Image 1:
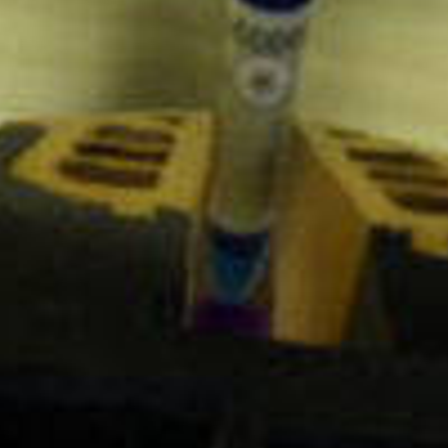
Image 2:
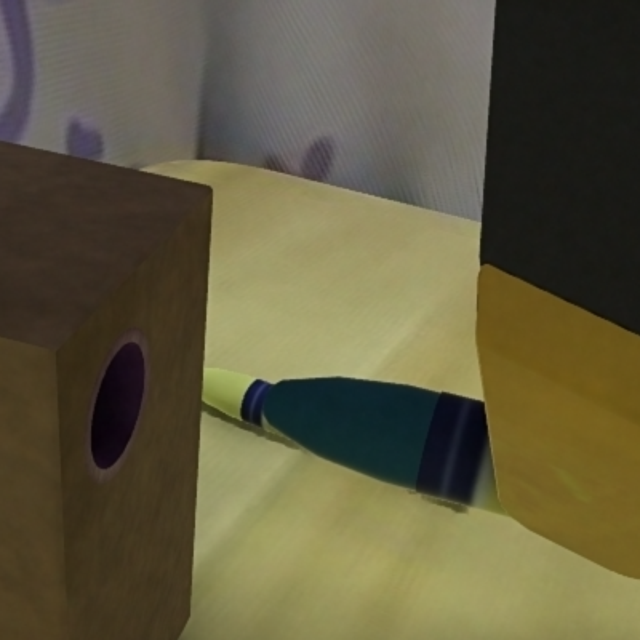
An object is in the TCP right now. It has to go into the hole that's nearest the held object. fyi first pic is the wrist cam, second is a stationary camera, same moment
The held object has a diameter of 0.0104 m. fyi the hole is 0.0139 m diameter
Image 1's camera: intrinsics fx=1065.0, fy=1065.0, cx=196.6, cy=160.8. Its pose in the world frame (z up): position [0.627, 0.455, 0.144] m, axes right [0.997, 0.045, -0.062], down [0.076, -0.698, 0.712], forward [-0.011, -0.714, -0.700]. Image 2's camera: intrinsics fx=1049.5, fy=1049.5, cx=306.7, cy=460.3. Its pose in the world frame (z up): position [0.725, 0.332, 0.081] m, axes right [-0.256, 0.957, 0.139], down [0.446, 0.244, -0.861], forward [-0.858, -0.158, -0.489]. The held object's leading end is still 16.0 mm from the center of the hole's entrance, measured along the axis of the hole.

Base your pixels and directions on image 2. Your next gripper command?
Shift the object 4.3 mm down in the image and 2.2 mm away from the camera. Then slide it straight in.
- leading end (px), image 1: [229, 296]
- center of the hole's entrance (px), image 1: [224, 328]
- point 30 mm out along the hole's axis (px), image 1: [236, 221]
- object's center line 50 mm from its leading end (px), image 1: [261, 75]
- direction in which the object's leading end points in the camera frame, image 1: [-0.07, 0.69, 0.72]
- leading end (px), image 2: [268, 401]
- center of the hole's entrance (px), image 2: [119, 406]
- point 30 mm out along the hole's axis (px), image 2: [392, 475]
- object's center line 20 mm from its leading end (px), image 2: [460, 450]
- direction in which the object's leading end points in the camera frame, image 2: [-0.95, -0.25, 0.18]
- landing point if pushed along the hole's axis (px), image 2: [121, 365]
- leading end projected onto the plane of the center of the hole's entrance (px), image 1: [223, 350]
